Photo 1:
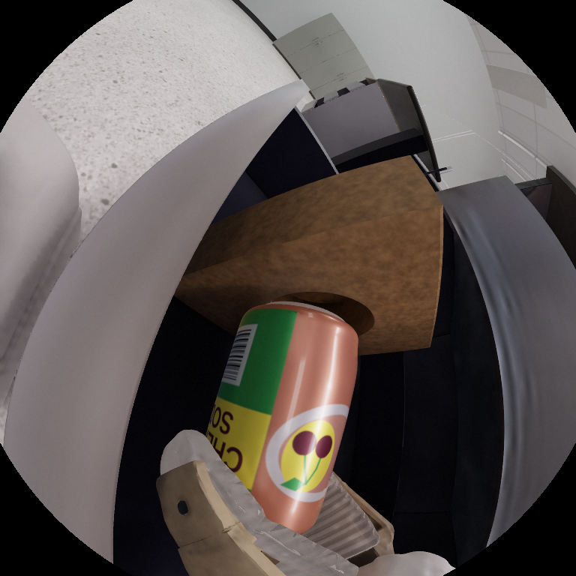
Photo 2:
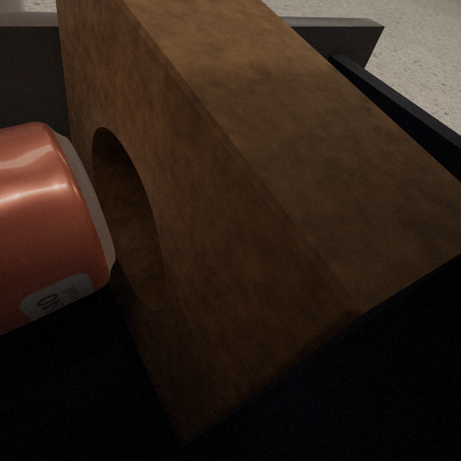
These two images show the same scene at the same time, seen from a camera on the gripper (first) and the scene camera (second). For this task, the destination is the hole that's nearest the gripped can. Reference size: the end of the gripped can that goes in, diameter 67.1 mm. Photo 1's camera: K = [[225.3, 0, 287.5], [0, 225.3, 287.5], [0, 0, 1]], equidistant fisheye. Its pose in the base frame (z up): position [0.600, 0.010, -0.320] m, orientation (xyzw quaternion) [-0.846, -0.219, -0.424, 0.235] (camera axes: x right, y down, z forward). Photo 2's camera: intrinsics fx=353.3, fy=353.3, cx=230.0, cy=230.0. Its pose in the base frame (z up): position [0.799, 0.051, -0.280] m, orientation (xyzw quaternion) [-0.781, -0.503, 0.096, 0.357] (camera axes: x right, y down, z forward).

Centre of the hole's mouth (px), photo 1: (319, 322)
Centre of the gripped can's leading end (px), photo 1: (303, 322)
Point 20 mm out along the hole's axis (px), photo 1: (316, 352)
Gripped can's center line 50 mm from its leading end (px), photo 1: (281, 409)
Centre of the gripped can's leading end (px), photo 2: (90, 201)
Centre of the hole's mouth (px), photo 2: (124, 221)
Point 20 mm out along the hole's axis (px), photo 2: (68, 237)
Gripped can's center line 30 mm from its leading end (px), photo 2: (6, 229)
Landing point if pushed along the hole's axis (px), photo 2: (109, 197)
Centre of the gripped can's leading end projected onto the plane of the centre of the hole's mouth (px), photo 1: (304, 311)
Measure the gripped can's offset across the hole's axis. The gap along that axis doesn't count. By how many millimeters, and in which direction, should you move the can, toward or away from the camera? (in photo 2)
12 mm toward the camera
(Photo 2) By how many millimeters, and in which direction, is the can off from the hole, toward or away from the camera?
12 mm away from the camera
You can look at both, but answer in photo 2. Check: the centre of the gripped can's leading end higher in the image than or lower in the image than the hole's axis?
Higher
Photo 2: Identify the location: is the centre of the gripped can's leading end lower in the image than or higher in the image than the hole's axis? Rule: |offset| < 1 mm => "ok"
Higher
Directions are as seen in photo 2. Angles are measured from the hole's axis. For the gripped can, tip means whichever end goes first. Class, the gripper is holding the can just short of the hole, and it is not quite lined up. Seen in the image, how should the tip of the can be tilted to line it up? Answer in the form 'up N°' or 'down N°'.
down 5°
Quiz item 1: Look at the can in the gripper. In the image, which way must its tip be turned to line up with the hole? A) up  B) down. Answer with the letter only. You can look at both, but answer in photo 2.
B
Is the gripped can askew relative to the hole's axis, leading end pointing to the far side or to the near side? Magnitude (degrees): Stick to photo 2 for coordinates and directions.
Near side, 5°
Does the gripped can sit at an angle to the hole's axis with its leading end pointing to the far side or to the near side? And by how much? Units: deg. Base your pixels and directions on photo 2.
Near side, 5°
